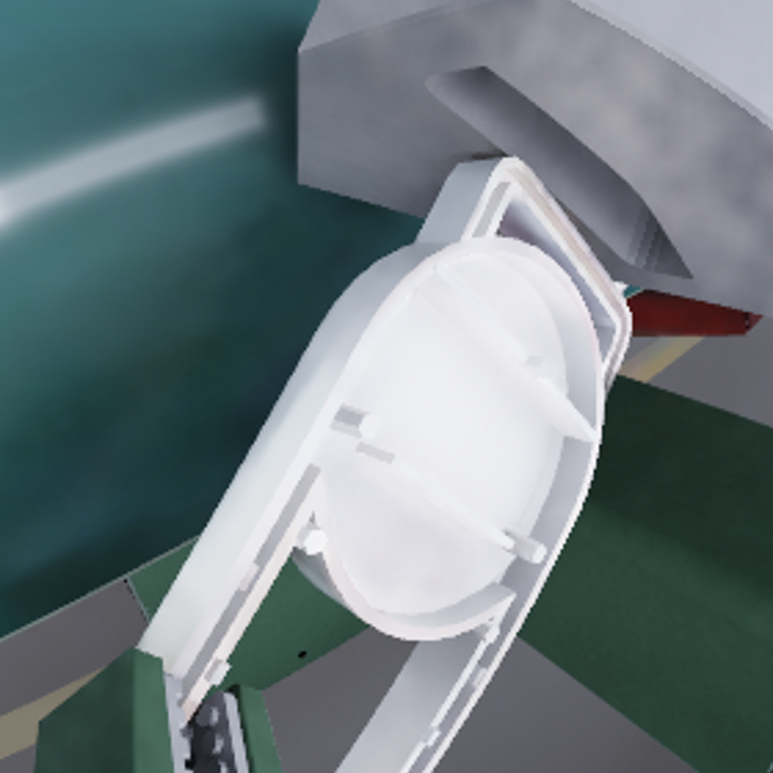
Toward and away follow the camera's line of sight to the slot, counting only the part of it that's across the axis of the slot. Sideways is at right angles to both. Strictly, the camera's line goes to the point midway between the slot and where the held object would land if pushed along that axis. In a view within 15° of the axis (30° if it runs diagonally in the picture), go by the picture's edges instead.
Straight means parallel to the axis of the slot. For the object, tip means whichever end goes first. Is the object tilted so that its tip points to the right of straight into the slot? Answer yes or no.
yes
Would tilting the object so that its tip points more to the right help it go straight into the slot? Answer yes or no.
no
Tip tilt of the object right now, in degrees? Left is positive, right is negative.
-2.7°
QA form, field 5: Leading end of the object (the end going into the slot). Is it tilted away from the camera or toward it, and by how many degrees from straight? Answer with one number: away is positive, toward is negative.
12.3°
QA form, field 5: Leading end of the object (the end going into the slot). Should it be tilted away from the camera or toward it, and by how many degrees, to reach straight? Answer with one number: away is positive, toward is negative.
-12.3°
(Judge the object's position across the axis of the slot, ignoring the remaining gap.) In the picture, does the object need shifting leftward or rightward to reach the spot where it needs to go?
It needs shifting rightward.
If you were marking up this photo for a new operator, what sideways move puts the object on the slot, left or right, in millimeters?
Right, 2 mm
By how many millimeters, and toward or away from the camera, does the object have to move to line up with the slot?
11 mm toward the camera.
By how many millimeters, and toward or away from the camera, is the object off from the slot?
11 mm away from the camera.
